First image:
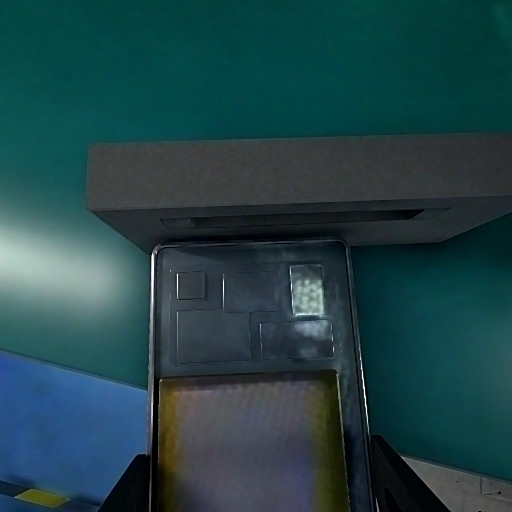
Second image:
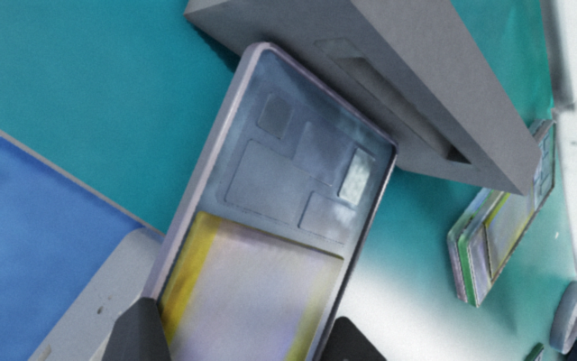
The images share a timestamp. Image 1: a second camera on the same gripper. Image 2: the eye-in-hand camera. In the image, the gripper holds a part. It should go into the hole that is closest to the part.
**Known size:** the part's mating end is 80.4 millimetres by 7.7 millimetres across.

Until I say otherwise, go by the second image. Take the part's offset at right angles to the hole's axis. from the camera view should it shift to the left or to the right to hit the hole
to the right
